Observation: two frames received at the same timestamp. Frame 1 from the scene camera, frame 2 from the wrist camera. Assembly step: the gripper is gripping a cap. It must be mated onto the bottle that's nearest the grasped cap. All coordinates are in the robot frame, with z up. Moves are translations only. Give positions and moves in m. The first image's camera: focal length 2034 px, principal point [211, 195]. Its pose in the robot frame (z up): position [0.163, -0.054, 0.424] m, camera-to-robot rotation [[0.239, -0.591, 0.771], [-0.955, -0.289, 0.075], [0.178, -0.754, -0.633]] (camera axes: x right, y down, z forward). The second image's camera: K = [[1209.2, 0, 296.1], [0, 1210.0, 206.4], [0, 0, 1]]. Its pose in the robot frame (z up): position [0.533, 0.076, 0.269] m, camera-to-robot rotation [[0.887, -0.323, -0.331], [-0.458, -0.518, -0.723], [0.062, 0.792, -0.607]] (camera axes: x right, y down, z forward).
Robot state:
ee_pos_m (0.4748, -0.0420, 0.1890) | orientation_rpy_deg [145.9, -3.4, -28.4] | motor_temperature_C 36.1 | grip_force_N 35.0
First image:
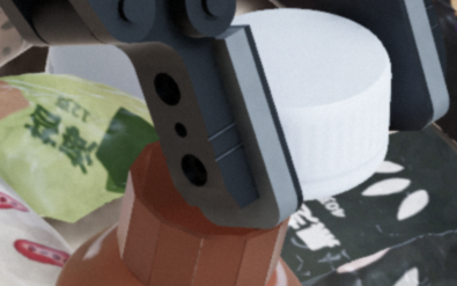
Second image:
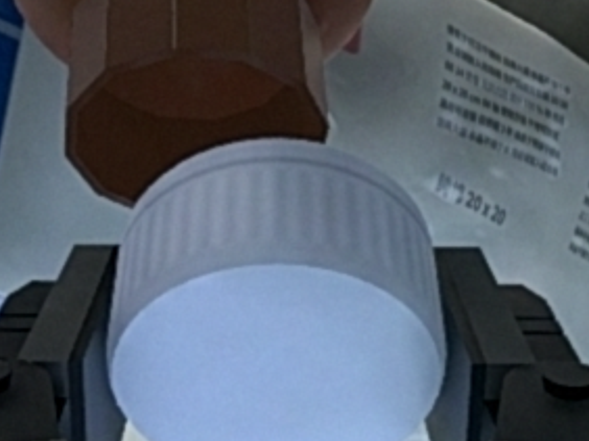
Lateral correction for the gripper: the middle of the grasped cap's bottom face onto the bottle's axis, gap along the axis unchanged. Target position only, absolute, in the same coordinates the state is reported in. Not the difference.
(0.4708, -0.0295, 0.1890)
